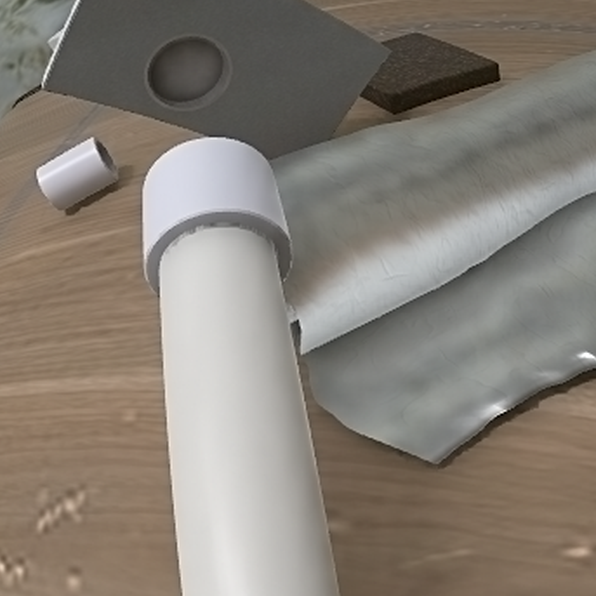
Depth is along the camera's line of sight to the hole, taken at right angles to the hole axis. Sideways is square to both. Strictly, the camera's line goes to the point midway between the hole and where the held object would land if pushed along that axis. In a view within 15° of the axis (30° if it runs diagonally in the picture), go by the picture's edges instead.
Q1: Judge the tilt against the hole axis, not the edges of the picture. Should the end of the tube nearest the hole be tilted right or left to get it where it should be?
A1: left

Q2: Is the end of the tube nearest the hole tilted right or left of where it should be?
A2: right

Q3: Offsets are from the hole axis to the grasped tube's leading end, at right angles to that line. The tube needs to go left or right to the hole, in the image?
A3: Right

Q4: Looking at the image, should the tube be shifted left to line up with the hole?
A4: No

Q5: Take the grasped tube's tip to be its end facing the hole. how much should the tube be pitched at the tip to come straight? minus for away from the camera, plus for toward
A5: -7.1°

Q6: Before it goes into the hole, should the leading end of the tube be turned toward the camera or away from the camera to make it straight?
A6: away
